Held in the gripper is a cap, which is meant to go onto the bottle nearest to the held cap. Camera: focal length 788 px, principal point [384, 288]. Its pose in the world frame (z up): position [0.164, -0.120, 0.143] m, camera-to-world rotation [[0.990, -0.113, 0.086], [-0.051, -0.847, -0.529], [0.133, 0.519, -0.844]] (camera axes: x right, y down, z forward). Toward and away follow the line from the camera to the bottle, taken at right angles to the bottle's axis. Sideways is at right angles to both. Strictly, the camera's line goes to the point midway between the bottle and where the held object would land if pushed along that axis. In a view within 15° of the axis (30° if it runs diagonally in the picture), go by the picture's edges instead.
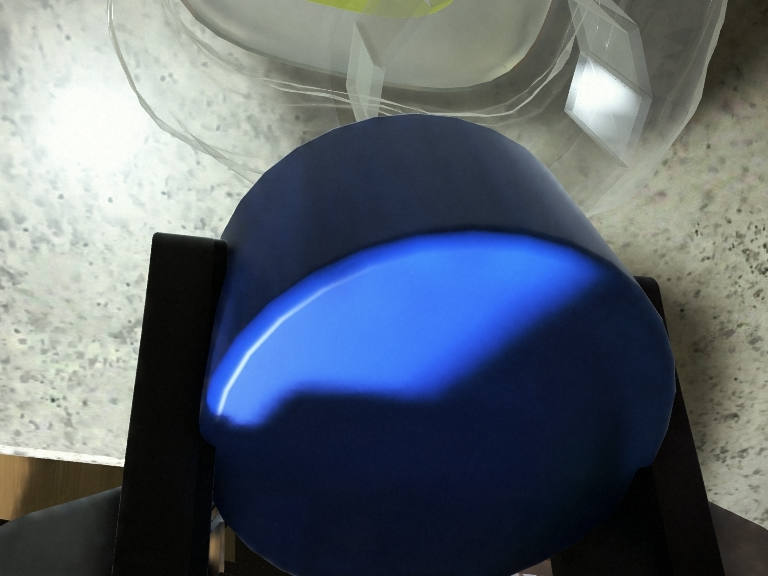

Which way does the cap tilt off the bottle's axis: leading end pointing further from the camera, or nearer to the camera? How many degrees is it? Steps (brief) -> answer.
If it were straight, the cap would be seen about 33° from end-on
It's seen about 34° from end-on
Its tail end leans 34 - 33 = 1° further from the camera, so its leading end points nearer to the camera
Final answer: 1 deg nearer
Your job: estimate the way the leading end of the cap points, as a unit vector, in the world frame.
[-0.01, 0.02, -1.00]
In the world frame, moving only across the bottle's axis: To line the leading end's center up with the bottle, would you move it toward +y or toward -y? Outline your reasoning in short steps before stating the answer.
Move to the right ≈ 20.2 mm, along [0.92, 0.40, 0.00]
Move further from the camera ≈ -5.2 mm, along [0.40, -0.92, 0.00]
y: 20.2 × 0.4 + -5.2 × -0.92 = 12.9 mm
Final answer: +y
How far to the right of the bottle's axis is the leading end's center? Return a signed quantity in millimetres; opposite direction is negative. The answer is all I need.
-20.2
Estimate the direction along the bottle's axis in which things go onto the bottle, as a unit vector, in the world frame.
[0.00, 0.00, -1.00]
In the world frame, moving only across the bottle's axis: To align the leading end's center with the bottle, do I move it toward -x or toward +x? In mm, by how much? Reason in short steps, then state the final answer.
Move to the right ≈ 20.2 mm, along [0.92, 0.40, 0.00]
Move further from the camera ≈ -5.2 mm, along [0.40, -0.92, 0.00]
x: 20.2 × 0.92 + -5.2 × 0.4 = 16.5 mm
Final answer: 16.5 mm +x
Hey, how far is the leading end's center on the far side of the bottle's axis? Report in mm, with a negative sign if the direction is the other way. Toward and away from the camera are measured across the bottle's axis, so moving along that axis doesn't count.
+5.2
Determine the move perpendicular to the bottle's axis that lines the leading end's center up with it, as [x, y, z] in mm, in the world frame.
[16.5, 12.8, 0.0]
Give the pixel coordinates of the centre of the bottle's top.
[509, 120]
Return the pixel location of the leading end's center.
[399, 286]
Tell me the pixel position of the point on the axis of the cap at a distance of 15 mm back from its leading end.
[424, 368]
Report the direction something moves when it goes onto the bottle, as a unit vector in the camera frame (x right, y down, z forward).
[-0.13, -0.52, 0.84]
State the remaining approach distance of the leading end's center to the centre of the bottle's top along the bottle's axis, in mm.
15.1 mm
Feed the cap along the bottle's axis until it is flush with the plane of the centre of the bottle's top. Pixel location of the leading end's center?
[382, 226]
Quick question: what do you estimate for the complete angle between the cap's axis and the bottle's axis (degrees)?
1
